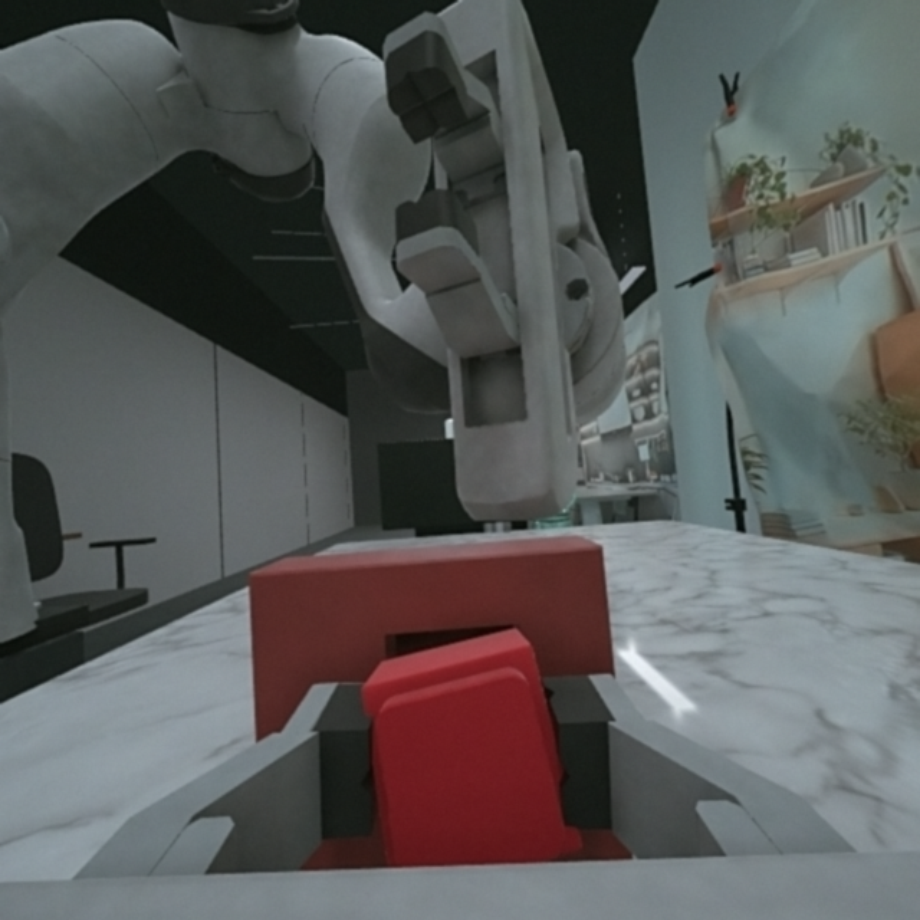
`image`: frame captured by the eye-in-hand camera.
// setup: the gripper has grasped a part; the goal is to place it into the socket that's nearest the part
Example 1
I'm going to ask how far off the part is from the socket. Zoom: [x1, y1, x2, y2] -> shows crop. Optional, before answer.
[310, 600, 630, 920]
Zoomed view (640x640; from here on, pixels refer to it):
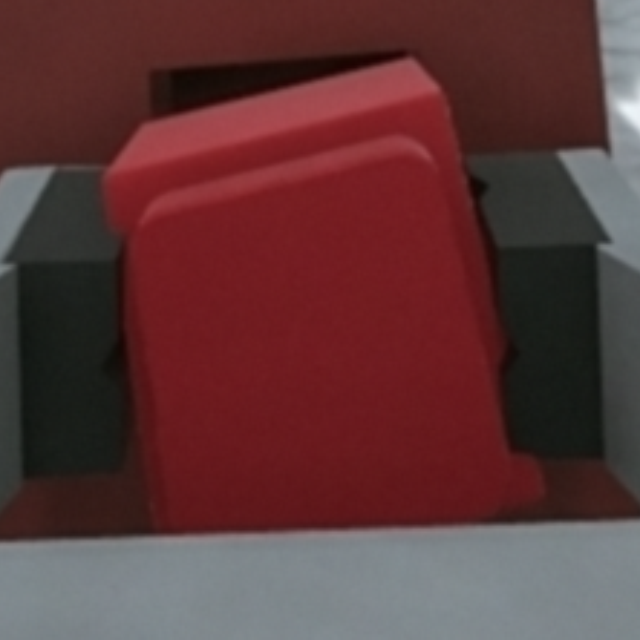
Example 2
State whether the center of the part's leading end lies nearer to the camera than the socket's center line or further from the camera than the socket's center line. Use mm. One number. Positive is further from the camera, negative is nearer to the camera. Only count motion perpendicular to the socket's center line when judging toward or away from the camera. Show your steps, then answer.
Leading end at [310, 243], socket at [294, 199]
Gap along the axis ≈ 7.0 mm
Pushed straight in, it lands at [309, 207]
Its miss has a component of 8.6 px further from the camera
Scale that way ≈ 8.76 px/mm
Offset = 8.6 / 8.76 = 1.0 mm
So: 1.0
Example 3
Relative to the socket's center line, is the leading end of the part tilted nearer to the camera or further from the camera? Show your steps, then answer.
Leading end at [310, 243]
20 mm back along its center line: [314, 336]
If it were straight, that would be at [314, 387]
The difference has a component of 47.6 px nearer to the camera
At about 12.45 px/mm, that's 47.6 / 12.45 = 3.8 mm
Its rear end leans asin(3.8 / 20) = 11° that way, so its leading end points further from the camera
So: further
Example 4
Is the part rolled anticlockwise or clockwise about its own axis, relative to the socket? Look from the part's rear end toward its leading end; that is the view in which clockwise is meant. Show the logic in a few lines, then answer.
Across its leading end, its midline runs from [166, 281] to [450, 206]
Matched to the socket, that would run from [164, 256] to [454, 230]
So it's rolled about 8° anticlockwise
So: anticlockwise
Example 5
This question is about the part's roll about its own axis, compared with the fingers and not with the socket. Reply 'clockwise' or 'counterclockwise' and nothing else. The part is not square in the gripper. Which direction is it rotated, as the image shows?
counterclockwise
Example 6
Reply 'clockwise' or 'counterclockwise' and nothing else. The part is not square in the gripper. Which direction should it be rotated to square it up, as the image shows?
clockwise
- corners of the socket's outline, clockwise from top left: [147, 70], [419, 48], [443, 330], [166, 353]
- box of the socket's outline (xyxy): [147, 48, 443, 353]
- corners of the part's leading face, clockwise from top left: [141, 124], [413, 56], [491, 371], [194, 452]
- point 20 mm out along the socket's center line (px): [293, 317]
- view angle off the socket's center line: 28°
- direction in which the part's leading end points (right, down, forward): [-0.01, 0.25, 0.97]
